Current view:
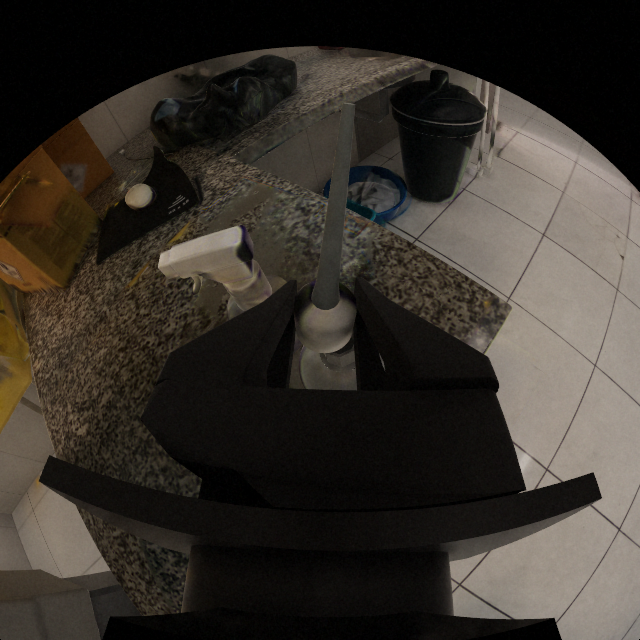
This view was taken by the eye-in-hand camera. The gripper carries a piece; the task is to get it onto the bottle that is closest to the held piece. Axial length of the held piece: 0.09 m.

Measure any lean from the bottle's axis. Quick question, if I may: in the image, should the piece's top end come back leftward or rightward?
It should come back 10° leftward.
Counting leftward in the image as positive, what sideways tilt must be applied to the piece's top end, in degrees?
10°
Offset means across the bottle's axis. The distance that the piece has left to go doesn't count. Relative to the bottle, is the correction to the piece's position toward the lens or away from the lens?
Away from the lens
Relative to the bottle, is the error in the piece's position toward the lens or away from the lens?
Toward the lens
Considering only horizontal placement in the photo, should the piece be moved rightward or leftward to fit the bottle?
It should be moved rightward.
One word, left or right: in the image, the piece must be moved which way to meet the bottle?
right
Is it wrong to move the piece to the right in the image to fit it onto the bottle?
No
